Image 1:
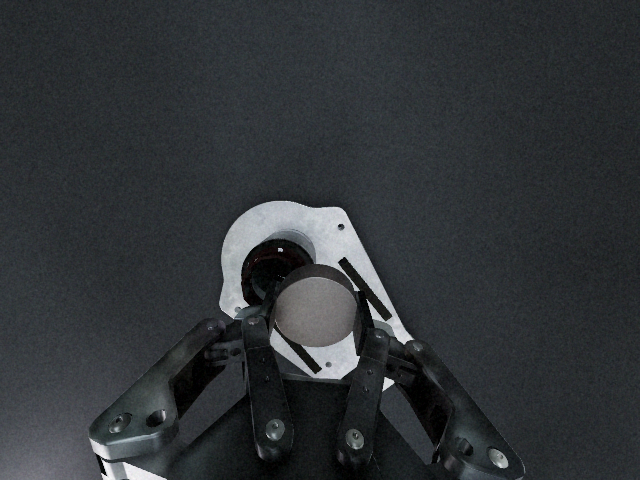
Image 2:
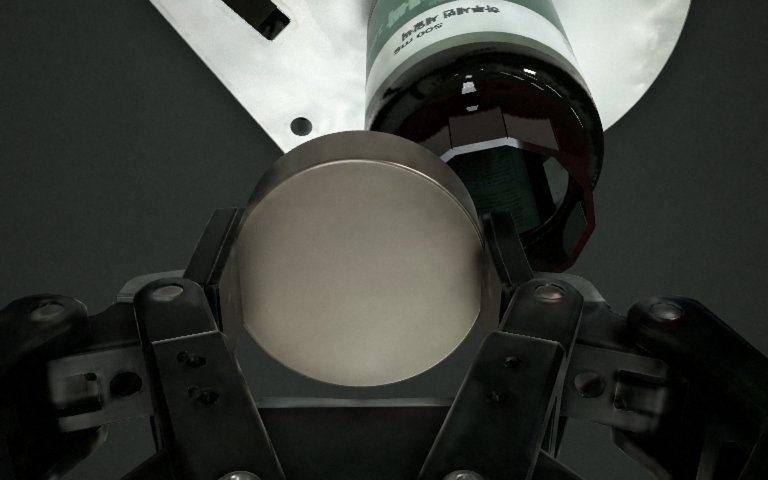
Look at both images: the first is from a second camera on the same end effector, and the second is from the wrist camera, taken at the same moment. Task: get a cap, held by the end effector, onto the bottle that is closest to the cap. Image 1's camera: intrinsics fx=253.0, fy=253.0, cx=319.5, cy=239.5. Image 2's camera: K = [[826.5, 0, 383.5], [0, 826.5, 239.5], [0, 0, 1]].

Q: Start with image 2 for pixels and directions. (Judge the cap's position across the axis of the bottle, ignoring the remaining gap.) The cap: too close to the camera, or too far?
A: Too close
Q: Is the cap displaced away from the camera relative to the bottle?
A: No
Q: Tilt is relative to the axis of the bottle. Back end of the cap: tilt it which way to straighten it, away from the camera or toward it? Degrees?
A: Away from the camera, 13°
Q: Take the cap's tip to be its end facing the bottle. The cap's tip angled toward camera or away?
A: away
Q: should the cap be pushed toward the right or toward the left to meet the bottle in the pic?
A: toward the right
